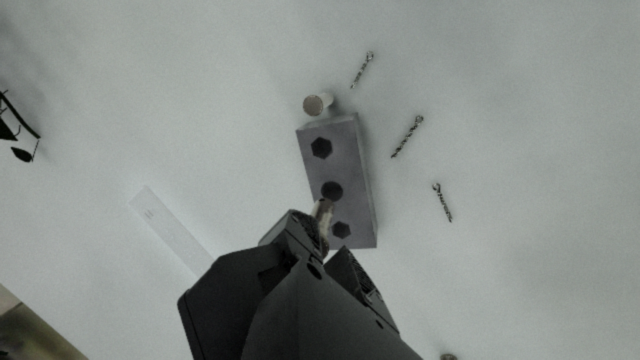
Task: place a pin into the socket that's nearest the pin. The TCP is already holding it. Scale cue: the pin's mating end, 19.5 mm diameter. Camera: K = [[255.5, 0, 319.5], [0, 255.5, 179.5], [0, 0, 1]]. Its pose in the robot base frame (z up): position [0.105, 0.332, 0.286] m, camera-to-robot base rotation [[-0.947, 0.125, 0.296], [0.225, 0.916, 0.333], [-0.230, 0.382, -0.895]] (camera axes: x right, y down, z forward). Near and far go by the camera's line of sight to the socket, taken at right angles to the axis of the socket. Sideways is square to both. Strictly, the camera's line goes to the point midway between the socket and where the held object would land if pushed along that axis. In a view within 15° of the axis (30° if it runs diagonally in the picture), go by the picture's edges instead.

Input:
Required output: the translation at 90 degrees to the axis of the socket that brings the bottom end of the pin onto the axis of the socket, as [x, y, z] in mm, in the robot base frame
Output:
[0.7, 1.4, 0.0]

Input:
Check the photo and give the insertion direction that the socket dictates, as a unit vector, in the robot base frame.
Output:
[0.00, 0.00, -1.00]

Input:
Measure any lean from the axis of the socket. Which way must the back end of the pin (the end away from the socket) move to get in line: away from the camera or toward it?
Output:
Away from the camera

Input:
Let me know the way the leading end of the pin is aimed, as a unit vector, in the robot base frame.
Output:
[0.06, 0.04, -1.00]

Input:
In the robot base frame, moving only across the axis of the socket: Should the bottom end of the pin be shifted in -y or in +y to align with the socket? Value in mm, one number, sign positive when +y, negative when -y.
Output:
1.4

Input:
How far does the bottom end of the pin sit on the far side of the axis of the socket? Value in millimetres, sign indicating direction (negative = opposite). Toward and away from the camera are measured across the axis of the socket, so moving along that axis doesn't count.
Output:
-1.5

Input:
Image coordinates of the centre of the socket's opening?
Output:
(331, 191)

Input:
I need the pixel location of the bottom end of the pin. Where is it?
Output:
(324, 207)

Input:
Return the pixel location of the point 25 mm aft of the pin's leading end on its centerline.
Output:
(319, 220)

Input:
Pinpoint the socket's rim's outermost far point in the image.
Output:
(327, 200)

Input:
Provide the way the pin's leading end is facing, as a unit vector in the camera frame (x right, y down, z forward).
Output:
[0.18, -0.34, 0.92]

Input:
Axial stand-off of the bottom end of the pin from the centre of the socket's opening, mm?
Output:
37.2 mm

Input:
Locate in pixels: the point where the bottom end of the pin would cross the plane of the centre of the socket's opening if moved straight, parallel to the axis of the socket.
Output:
(332, 190)
